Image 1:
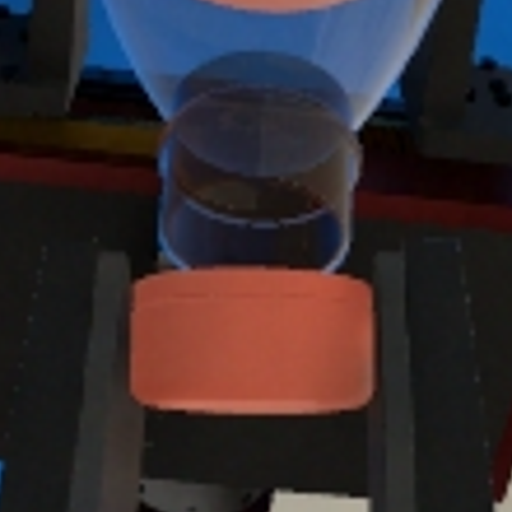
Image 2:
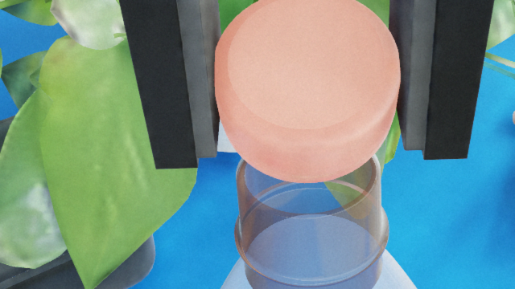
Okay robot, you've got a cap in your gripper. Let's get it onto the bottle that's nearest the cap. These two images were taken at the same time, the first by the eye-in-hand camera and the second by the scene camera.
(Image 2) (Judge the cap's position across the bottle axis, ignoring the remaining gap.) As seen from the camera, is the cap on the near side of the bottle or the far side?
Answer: far
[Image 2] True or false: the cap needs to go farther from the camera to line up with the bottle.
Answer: False
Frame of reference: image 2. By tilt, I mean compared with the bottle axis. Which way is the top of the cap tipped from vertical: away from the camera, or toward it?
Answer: toward
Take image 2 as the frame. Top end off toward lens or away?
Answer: toward
